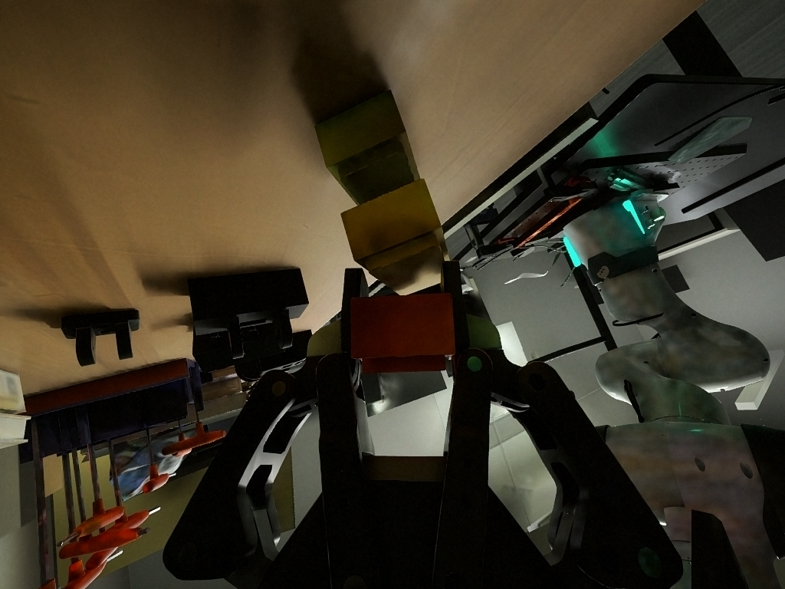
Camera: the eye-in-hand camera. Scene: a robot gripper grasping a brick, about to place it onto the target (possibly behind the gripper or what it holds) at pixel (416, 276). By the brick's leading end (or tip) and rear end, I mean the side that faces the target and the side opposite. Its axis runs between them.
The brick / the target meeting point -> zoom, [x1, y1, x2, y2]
[230, 210, 500, 480]
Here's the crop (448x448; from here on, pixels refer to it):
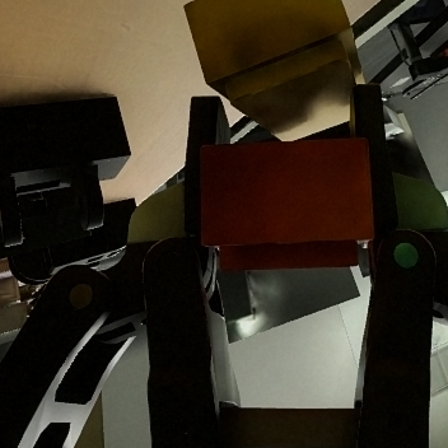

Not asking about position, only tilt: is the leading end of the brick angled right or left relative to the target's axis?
right

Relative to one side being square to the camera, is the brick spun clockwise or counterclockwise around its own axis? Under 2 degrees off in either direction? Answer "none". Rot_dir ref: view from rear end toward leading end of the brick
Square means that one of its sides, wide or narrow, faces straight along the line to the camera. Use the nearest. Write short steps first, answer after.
Across its leading end, its midline runs from (224, 171) to (353, 166)
Square to the camera, that would run from (224, 171) to (352, 166)
So it's rolled about 1° counterclockwise
Answer: none

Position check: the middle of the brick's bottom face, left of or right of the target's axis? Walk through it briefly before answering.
Leading end at (288, 168), target at (309, 110)
Gap along the axis ≈ 13.2 mm
Pushed straight on, it lands at (272, 119)
Its miss has a component of 38.3 px left
Scale that way ≈ 3.91 px/mm
Offset = 38.3 / 3.91 = 9.8 mm
Answer: left

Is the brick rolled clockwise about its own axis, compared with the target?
yes
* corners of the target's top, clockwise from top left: (225, 103), (349, 56), (366, 114), (284, 144)
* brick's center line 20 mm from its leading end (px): (291, 250)
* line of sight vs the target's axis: 76 degrees
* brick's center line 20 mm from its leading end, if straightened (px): (313, 247)
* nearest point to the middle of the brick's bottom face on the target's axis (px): (326, 158)
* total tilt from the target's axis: 15 degrees
